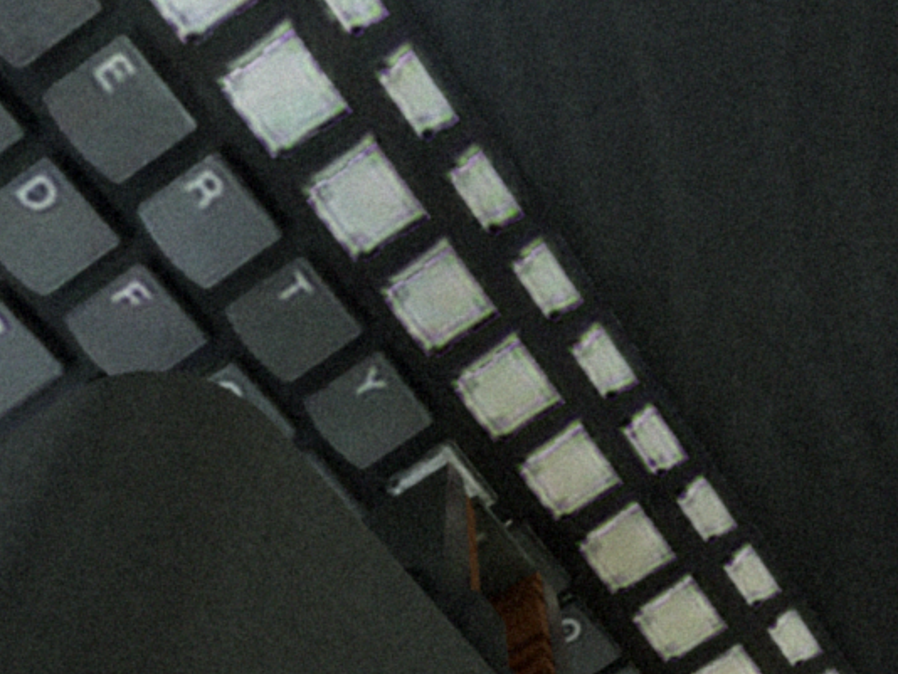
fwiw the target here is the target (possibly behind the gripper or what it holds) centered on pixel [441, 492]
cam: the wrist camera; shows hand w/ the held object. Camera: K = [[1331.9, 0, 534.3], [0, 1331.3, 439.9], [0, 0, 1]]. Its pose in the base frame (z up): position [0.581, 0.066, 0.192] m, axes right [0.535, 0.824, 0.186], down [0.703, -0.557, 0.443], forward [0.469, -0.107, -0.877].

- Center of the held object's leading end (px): (464, 558)
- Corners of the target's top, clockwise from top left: (382, 486), (451, 439), (499, 499), (432, 544)
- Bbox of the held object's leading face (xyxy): [389, 493, 538, 620]
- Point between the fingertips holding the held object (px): (460, 558)
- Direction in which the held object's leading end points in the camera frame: [-0.07, -0.46, 0.89]
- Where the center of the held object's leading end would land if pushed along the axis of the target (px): (442, 476)

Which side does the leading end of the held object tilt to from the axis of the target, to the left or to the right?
Right

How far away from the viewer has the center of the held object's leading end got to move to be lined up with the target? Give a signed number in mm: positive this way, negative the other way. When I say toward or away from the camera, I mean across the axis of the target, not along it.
2.8

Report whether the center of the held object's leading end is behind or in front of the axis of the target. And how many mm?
In front, 2.8 mm

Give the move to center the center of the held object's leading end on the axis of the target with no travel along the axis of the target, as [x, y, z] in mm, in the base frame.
[2.3, -1.8, 0.0]

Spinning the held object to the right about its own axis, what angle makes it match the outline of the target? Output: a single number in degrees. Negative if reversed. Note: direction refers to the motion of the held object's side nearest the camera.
1

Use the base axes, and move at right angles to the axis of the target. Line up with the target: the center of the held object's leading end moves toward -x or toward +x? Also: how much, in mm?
+x, 2.3 mm

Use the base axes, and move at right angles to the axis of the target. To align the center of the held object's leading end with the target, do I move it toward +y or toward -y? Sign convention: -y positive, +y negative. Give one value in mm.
1.8

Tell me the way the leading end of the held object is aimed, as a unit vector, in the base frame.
[0.06, 0.10, -0.99]
